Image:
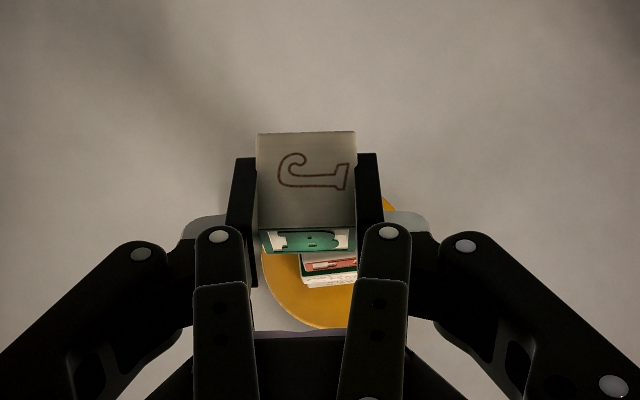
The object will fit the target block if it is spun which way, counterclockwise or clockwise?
counterclockwise

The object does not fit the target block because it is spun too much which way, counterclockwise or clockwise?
clockwise

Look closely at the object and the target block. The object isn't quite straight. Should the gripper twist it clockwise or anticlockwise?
anticlockwise

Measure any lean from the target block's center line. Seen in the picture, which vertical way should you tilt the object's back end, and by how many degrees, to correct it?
Down, 8°

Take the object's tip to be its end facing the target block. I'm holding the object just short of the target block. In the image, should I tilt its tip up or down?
Up

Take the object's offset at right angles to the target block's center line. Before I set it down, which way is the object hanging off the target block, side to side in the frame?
Left
